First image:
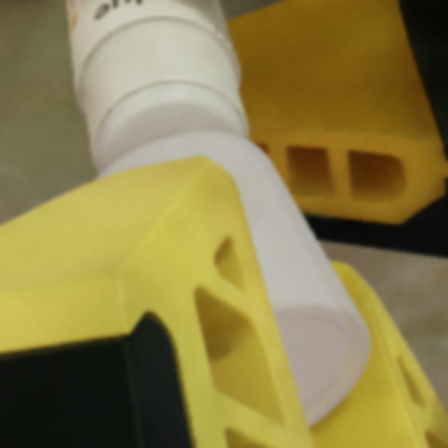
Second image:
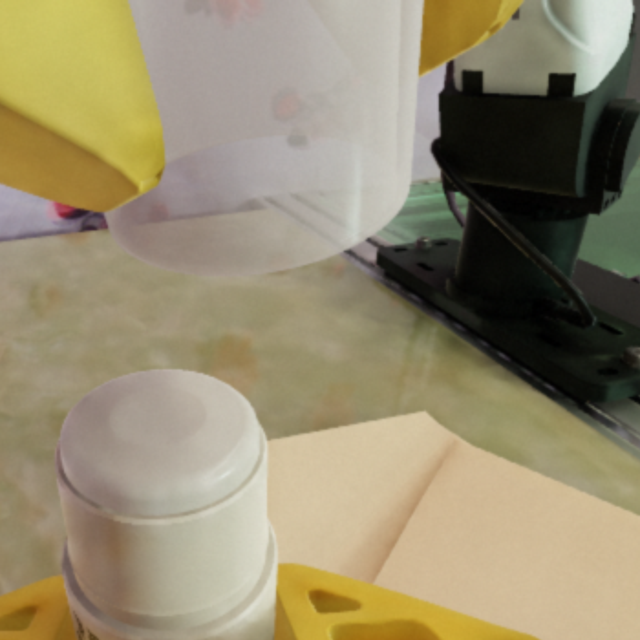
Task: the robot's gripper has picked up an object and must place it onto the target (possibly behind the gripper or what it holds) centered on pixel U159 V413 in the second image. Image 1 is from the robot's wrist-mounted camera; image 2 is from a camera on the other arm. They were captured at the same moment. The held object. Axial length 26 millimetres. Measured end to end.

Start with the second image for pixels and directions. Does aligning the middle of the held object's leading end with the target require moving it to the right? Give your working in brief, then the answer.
Leading end at (251, 193), target at (159, 413)
Gap along the axis ≈ 22.3 mm
Pushed straight on, it lands at (247, 406)
Its miss has a component of 88.2 px to the right
Scale that way ≈ 9.7 px/mm
Offset = 88.2 / 9.7 = 9.1 mm
Answer: No
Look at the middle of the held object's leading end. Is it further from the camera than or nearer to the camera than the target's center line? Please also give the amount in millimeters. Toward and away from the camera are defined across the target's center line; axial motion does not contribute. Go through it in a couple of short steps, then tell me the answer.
The second image: leading end at (251, 193), target at (159, 413)
The first image: leading end at (175, 213), target at (173, 159)
Let g be the gap along the axis, d the offset away from the second image's camera, and s the offset to the right in the second image
s ≈ 9.1 mm
In the second image it looks 18.2 mm out along the axis: 0.81 g + 0.58 d - 0.05 s = 18.2
In the first image it looks -0.9 mm across the axis (right is positive): -1.0 d + 0.01 s = -0.9
Solving: g = 22.3 mm, d = 1.0 mm
Answer: Further, 1.0 mm
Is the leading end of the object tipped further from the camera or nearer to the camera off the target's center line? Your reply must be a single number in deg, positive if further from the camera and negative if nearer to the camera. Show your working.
If it were straight, the object would be seen about 75° from end-on
It's seen about 63° from end-on
Its tail end leans 75 - 63 = 12° nearer to the camera, so its leading end points further from the camera
Answer: +12
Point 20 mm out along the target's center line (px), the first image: (191, 255)
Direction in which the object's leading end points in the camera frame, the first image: [-0.38, -0.67, 0.63]
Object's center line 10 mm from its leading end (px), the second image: (237, 75)
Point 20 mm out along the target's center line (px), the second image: (147, 226)
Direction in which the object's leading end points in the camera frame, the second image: [0.19, 0.77, 0.61]
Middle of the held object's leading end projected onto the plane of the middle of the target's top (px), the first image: (157, 107)
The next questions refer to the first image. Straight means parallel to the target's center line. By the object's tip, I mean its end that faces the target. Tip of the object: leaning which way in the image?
Left
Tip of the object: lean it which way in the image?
Right
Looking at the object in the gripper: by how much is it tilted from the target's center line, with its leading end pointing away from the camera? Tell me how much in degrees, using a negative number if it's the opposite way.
-8
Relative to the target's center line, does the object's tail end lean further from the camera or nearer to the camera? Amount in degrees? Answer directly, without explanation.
Further, 8 degrees
